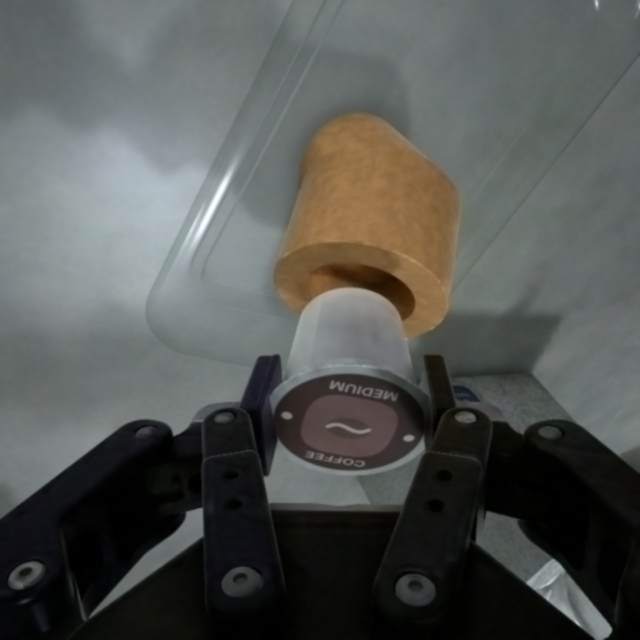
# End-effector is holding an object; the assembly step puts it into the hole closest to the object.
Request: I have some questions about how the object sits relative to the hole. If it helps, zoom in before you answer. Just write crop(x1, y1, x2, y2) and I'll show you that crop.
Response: crop(170, 160, 500, 490)
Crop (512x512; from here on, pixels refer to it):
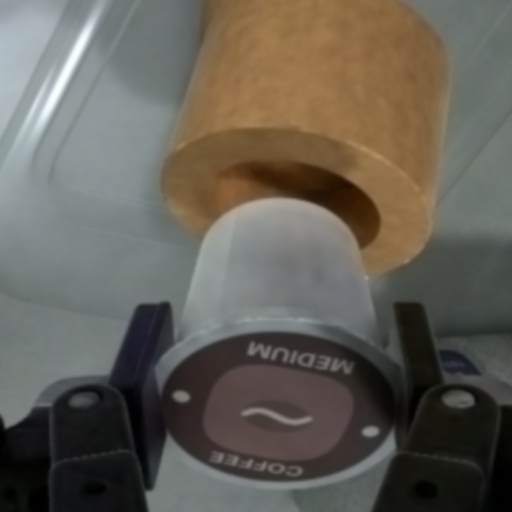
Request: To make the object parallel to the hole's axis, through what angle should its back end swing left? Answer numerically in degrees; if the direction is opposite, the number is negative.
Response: 8
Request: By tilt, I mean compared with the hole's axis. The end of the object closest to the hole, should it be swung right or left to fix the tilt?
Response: It should be swung right.
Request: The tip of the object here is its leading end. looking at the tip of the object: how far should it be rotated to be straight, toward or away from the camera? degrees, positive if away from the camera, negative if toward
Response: -20°
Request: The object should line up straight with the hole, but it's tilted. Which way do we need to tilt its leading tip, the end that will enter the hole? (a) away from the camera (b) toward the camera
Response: b
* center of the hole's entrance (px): (292, 212)
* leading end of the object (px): (279, 259)
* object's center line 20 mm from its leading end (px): (278, 323)
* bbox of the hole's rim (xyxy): [207, 159, 380, 258]
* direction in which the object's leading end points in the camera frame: [0.05, -0.65, 0.75]
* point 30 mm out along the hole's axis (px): (266, 327)
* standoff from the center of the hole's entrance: 13.1 mm
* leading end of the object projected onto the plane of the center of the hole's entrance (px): (290, 212)
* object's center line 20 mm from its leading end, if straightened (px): (261, 339)
